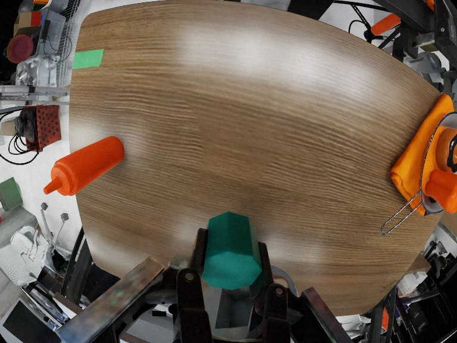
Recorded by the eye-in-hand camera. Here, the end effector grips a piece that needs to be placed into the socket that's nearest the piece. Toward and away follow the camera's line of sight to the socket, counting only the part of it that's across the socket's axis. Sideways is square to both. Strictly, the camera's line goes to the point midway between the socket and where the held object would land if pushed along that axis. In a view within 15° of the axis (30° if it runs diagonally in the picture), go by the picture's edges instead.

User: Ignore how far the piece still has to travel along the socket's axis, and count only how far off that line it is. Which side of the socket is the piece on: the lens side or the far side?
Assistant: the far side
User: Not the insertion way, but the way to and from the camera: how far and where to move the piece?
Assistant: 6 mm closer to the camera
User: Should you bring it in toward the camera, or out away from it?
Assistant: In toward the camera
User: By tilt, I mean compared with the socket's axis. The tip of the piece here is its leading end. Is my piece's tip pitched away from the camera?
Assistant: Yes.
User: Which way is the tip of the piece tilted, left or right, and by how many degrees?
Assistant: Right, 3 degrees
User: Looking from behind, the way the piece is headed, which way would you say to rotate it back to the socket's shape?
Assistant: Clockwise.
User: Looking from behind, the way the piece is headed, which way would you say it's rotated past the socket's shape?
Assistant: Counterclockwise.
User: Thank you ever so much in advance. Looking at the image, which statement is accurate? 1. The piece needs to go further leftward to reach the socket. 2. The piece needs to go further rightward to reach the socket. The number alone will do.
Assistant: 1
